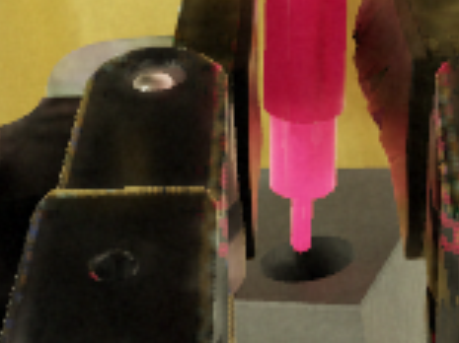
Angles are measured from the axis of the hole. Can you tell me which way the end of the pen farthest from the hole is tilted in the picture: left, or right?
Right

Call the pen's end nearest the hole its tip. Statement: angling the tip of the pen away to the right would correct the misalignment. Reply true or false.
true

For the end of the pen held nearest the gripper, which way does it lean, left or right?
right

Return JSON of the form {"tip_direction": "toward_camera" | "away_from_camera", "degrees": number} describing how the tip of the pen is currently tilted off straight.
{"tip_direction": "away_from_camera", "degrees": 8}

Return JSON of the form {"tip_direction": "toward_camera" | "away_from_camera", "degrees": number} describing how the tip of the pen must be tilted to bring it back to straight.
{"tip_direction": "toward_camera", "degrees": 8}

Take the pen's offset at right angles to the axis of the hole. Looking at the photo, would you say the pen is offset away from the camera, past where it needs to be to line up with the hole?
No

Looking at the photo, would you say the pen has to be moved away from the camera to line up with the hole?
Yes
